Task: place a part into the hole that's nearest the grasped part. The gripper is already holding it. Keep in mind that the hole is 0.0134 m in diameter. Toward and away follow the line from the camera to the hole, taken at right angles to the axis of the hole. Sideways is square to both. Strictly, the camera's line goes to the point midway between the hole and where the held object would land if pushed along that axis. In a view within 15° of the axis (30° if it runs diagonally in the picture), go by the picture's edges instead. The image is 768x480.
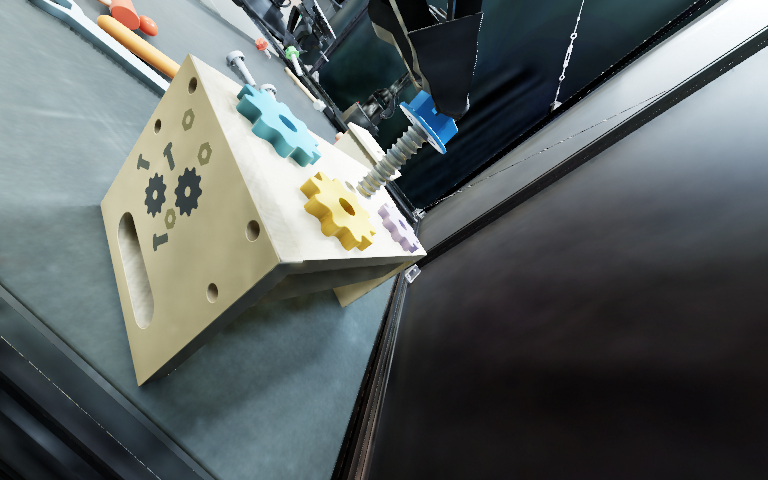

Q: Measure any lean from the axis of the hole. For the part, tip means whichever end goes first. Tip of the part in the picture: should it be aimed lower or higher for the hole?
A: higher
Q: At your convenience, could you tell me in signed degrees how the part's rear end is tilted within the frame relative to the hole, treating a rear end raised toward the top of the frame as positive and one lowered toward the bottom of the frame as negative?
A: +5.5°
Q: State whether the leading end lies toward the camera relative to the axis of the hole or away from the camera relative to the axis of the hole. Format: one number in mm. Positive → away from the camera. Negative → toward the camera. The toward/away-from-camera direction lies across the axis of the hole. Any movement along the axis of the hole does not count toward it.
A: +0.4
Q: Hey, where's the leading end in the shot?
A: (362, 193)
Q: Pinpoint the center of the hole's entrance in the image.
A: (347, 206)
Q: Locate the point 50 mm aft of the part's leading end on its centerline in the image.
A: (427, 126)
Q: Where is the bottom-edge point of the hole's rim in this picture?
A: (354, 215)
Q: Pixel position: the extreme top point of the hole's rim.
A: (339, 197)
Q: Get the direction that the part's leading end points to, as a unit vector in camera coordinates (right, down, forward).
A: [-0.70, 0.64, 0.32]
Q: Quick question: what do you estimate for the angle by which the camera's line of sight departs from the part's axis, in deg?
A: 75.7 deg
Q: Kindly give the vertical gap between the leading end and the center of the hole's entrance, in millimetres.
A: 12.5 mm
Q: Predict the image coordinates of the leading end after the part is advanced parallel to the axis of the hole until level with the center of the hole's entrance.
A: (347, 206)
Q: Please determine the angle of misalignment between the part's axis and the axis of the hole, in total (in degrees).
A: 5.9 deg
